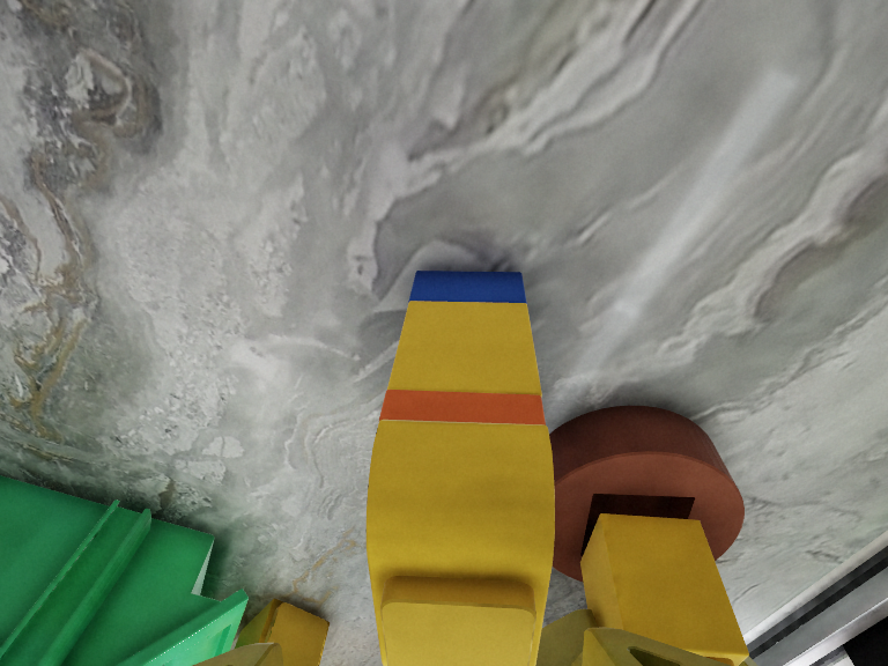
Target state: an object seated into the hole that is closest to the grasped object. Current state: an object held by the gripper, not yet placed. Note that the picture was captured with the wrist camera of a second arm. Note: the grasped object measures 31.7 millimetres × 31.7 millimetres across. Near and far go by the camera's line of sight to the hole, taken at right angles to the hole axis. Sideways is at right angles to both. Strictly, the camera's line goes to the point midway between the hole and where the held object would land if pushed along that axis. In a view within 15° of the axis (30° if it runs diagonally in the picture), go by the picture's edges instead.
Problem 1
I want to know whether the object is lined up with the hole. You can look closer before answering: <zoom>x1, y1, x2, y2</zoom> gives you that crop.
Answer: <zoom>590, 410, 810, 630</zoom>
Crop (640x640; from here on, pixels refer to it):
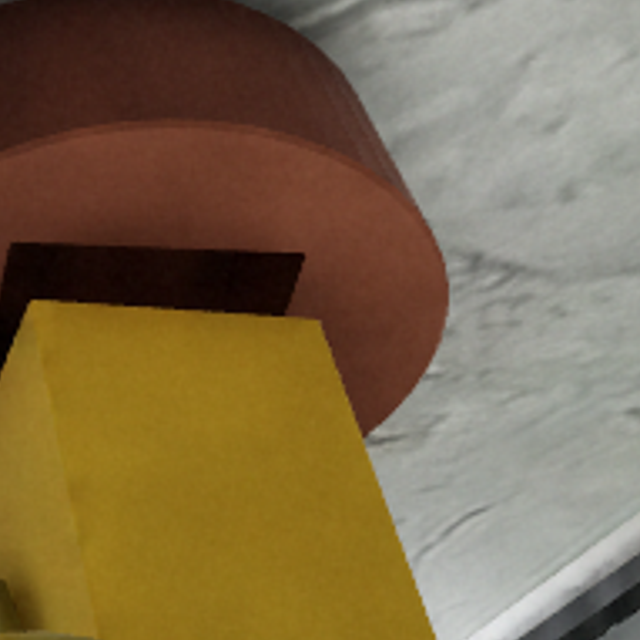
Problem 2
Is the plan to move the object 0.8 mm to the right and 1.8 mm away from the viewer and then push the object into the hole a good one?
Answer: No. That move goes the wrong way. Tilt the object's rear end 2 degrees to the right and 7 degrees toward the viewer, pivoting on its leading end. Twist it 3 degrees anticlockwise, as seen from its rear end. Shift the object 0.8 mm to the right and 1.8 mm toward the viewer. Then push it straight in.
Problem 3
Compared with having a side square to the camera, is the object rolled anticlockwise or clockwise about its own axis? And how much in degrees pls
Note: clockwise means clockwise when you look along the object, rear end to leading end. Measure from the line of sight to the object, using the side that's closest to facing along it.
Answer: clockwise, 22 degrees
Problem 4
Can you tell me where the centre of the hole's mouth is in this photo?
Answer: (130, 343)
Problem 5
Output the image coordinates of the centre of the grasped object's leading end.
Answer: (135, 385)
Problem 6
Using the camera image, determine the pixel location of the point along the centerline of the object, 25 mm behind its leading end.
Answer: (194, 614)
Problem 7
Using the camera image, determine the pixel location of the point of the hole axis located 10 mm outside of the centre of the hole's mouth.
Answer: (153, 419)
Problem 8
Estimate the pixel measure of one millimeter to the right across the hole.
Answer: 8.8
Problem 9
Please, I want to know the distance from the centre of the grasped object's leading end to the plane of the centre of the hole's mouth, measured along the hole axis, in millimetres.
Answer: 4.2 mm
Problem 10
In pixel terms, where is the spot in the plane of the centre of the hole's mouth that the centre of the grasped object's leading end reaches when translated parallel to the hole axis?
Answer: (126, 354)
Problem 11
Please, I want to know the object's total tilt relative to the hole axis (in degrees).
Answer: 7 degrees
